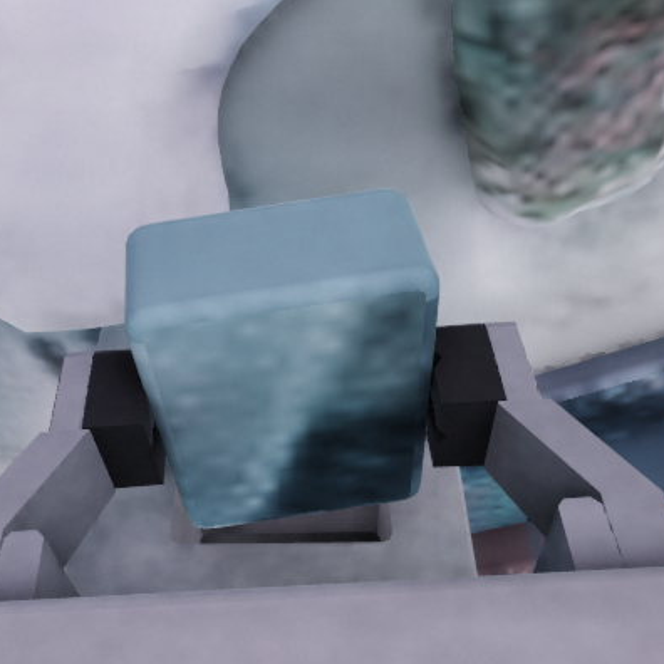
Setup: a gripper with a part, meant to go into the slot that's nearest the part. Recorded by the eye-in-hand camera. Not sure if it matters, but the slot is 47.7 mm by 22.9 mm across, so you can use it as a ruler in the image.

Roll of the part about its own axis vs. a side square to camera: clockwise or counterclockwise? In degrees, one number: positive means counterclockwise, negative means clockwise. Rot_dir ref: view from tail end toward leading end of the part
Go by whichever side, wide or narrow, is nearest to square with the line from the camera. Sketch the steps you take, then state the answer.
Across its leading end, its midline runs from (193, 488) to (404, 457)
Square to the camera, that would run from (193, 486) to (405, 458)
So it's rolled about 1° counterclockwise
Final answer: 1
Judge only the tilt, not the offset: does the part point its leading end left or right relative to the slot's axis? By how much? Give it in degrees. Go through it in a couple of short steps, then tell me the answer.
Leading end at (298, 472)
50 mm back along its center line: (276, 304)
If it were straight, that would be at (283, 299)
The difference has a component of 8.2 px left
At about 6.32 px/mm, that's 8.2 / 6.32 = 1.3 mm
Its tail end leans asin(1.3 / 50) = 1° that way, so its leading end points right
Final answer: Right, 1°
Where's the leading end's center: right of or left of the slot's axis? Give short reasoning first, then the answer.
Leading end at (298, 472), slot at (279, 495)
Gap along the axis ≈ 15.3 mm
Pushed straight in, it lands at (302, 511)
Its miss has a component of 20.6 px right
Scale that way ≈ 4.55 px/mm
Offset = 20.6 / 4.55 = 4.5 mm
Final answer: Right
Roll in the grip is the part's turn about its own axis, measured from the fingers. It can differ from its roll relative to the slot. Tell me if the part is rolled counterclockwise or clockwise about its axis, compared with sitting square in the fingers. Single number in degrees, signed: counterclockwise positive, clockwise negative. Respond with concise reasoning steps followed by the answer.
Across its leading end, its midline runs from (193, 488) to (404, 457)
Square in the fingers, that would run from (193, 480) to (406, 464)
So it's rolled about 5° counterclockwise
Final answer: 5
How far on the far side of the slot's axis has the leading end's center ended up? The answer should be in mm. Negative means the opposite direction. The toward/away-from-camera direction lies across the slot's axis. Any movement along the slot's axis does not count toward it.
-4.4
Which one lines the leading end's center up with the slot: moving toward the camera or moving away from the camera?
Away
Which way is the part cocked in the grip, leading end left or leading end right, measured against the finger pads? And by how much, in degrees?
Right, 1°
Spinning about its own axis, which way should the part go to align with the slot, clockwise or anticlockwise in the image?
It should go clockwise.
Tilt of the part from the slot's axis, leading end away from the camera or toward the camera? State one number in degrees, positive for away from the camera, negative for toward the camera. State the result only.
1
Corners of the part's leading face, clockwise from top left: (191, 445), (393, 416), (416, 501), (195, 534)
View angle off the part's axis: 32°
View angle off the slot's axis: 31°
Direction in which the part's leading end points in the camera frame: [0.11, 0.67, 0.73]
